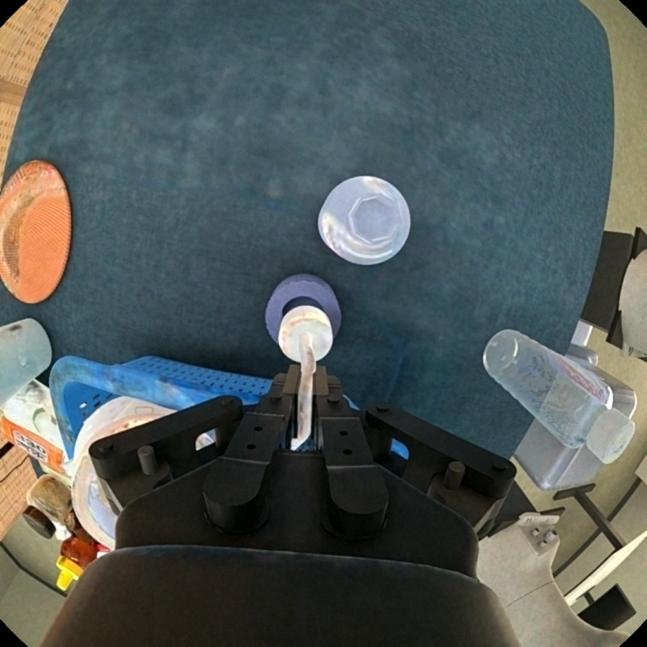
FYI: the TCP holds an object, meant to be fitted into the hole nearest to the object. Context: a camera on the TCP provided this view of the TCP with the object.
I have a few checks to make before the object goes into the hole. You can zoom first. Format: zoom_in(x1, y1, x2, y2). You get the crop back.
zoom_in(220, 230, 390, 400)
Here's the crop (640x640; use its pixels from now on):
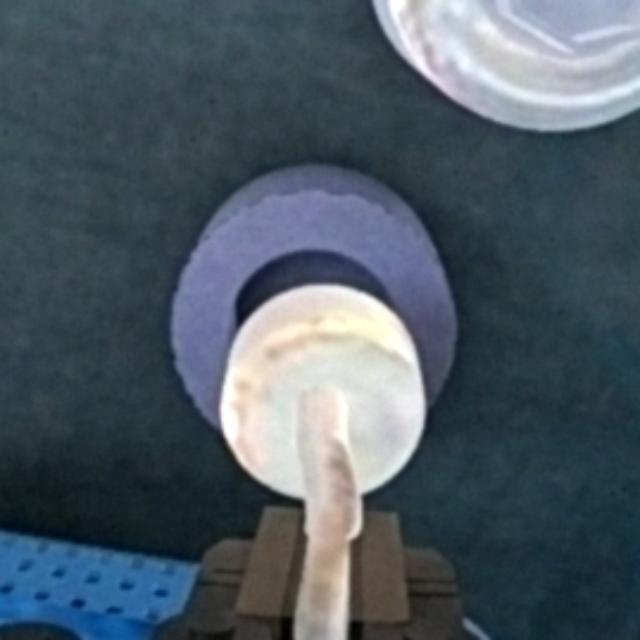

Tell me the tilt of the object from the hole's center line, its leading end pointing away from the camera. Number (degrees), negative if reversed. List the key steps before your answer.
If it were straight, the object would be seen about 18° from end-on
It's seen about 25° from end-on
Its rear end leans 25 - 18 = 7° farther from the camera, so its leading end points closer to the camera
Answer: -7

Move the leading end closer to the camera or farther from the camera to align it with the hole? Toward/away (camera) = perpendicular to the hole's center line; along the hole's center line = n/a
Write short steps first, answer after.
Leading end at [323, 369], hole at [312, 332]
Gap along the axis ≈ 31.7 mm
Pushed straight in, it lands at [324, 318]
Its miss has a component of 14.9 px closer to the camera
Scale that way ≈ 5.04 px/mm
Offset = 14.9 / 5.04 = 3.0 mm
Answer: farther
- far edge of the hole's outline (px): [310, 413]
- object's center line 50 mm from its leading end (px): [321, 538]
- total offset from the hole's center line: 3.6 mm
